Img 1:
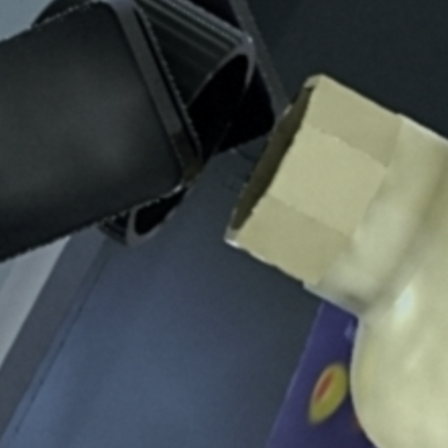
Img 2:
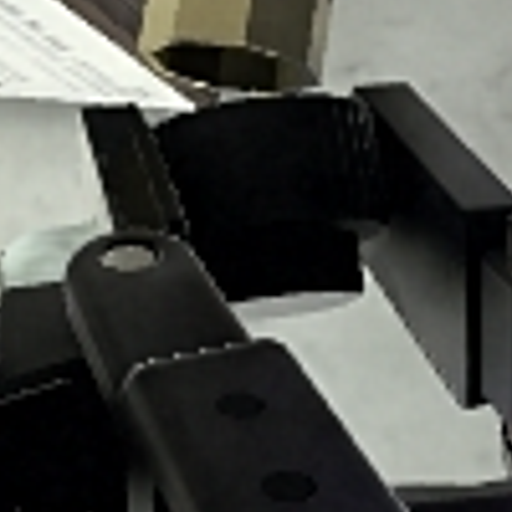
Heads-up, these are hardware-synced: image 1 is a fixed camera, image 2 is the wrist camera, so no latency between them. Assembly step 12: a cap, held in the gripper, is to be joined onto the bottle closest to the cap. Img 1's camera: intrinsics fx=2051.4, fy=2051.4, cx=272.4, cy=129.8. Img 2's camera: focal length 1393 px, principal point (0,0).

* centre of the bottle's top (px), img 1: (271,158)
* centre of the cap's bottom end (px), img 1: (192,145)
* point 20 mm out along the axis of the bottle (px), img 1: (111,71)
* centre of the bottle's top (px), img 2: (228,68)
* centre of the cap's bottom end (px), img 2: (249,129)
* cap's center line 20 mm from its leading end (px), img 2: (279,302)
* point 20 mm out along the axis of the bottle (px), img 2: (202,230)
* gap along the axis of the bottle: 8 mm
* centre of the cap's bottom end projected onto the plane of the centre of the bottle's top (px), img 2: (259,64)
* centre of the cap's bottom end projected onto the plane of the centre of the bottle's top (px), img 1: (255,178)

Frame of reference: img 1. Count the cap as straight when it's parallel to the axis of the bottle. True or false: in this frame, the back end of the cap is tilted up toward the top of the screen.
True

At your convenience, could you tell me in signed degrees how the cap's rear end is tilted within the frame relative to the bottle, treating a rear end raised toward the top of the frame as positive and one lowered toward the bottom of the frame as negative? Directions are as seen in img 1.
+2°

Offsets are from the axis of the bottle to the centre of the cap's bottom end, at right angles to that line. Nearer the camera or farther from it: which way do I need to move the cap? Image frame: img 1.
Nearer the camera.

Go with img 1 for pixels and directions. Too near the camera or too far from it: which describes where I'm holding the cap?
Too far from it.

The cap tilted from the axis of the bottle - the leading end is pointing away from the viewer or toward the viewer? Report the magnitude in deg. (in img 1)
toward, 18 degrees

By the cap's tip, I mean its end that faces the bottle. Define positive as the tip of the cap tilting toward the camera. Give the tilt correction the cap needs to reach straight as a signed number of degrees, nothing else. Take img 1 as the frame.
-18

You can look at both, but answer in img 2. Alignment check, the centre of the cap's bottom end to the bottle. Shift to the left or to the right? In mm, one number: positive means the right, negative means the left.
-4

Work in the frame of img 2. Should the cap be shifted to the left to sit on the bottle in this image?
Yes

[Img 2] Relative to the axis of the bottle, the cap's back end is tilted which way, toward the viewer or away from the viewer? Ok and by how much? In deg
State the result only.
toward, 1 degree
